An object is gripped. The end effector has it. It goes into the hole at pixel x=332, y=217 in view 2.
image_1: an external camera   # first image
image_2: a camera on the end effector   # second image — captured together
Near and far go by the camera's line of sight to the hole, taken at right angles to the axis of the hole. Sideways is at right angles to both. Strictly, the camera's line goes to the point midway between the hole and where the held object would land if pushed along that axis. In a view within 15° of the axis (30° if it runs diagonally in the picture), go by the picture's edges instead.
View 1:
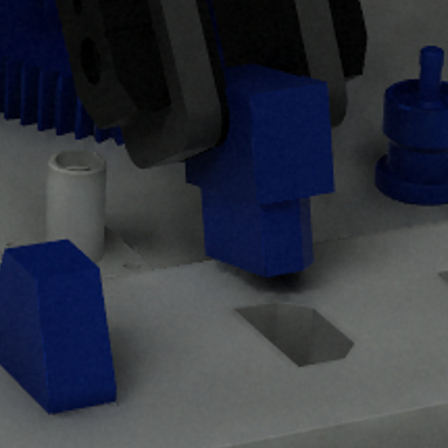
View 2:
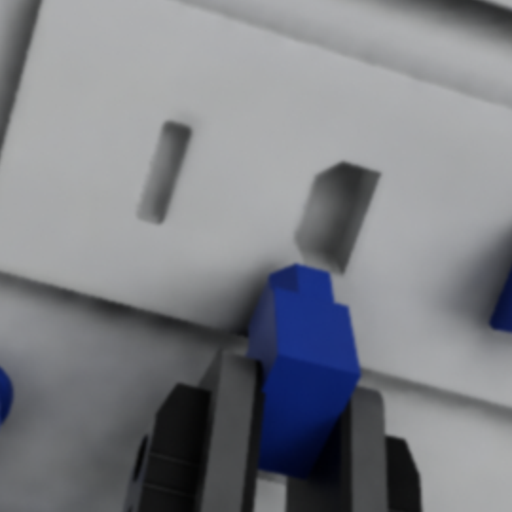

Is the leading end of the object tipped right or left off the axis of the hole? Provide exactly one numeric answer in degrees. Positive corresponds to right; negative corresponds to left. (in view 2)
8
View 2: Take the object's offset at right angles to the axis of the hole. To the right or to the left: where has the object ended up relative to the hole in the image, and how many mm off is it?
To the left, 12.8 mm
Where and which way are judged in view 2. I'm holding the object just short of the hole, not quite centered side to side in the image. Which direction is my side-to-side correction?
Rightward.
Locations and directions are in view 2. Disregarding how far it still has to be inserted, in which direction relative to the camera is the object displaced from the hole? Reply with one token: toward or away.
away
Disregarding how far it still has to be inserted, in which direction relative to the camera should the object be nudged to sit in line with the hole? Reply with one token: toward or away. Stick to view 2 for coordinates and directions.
toward
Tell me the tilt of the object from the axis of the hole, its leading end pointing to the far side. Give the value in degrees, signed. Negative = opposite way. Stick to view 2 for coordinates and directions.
-11
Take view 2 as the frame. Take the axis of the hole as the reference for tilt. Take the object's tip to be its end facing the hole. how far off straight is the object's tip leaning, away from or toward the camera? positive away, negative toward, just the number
-11°
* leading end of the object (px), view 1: [264, 260]
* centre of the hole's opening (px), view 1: [300, 330]
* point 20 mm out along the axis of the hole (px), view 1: [308, 193]
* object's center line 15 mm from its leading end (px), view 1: [257, 153]
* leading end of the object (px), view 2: [285, 307]
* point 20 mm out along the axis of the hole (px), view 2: [356, 261]
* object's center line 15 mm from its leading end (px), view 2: [290, 369]
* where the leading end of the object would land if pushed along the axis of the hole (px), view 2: [283, 301]
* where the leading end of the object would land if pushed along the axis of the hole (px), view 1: [263, 277]
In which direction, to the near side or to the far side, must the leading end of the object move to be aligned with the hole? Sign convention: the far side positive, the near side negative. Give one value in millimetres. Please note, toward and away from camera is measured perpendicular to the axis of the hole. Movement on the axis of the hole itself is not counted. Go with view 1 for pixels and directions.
-15.8
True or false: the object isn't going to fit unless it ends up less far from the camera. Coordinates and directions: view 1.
True
